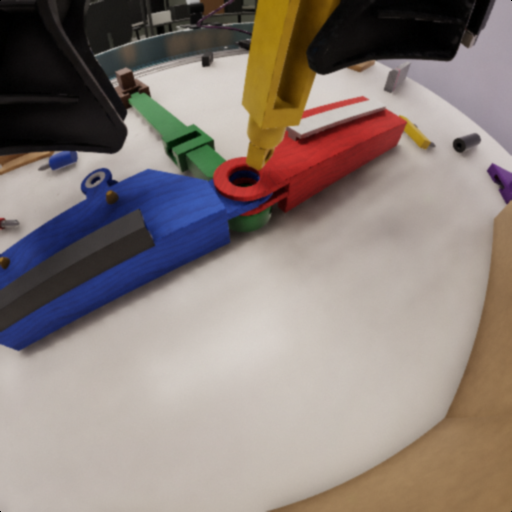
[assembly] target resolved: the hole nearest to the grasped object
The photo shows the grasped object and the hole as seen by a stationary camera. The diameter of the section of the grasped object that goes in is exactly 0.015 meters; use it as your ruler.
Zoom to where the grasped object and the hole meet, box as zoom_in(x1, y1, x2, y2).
zoom_in(180, 20, 350, 190)
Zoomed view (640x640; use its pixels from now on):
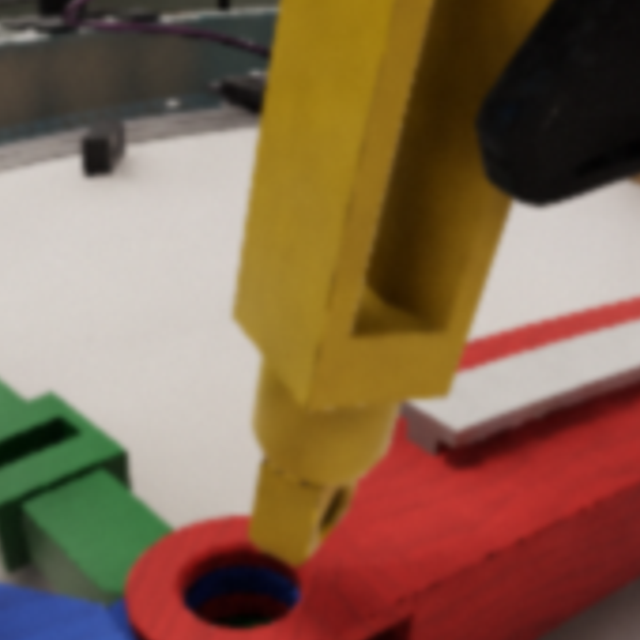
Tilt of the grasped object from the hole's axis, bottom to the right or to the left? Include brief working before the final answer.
Bottom at (297, 536)
50 mm back along its center line: (368, 221)
If it were straight, that would be at (308, 205)
The difference has a component of 58.6 px to the right
At about 9.11 px/mm, that's 58.6 / 9.11 = 6.4 mm
Its top leans asin(6.4 / 50) = 7° that way, so its bottom points to the left
So: Left
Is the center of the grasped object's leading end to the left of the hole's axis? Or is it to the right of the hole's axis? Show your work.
Bottom at (297, 536), hole at (241, 583)
Gap along the axis ≈ 10.3 mm
Pushed straight in, it lands at (295, 589)
Its miss has a component of 54.2 px to the right
Scale that way ≈ 6.6 px/mm
Offset = 54.2 / 6.6 = 8.2 mm
So: Right
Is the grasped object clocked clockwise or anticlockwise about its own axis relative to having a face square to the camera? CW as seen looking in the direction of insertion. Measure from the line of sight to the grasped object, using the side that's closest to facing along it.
Clockwise
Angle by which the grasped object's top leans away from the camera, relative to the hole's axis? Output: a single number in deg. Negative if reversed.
-4
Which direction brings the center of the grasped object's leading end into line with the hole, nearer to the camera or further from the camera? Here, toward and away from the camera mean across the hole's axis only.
Further
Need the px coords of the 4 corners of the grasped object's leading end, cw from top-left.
(295, 502), (340, 522), (298, 573), (251, 551)
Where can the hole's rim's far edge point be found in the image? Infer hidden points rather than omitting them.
(242, 544)
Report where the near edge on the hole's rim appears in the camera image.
(239, 626)
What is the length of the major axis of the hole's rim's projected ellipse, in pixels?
126
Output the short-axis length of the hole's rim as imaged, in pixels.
81
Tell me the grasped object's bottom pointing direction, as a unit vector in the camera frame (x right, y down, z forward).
[-0.15, 0.44, 0.89]
